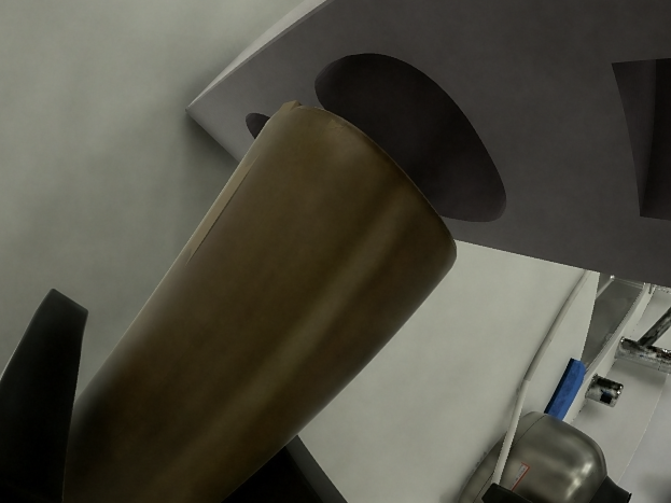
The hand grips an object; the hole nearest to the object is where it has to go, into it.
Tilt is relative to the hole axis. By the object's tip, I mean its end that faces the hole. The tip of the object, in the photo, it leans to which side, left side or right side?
right
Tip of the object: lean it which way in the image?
Left
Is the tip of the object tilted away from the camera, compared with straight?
No
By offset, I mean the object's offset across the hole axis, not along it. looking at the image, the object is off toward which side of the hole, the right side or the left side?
the left side
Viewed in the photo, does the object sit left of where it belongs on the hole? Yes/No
Yes
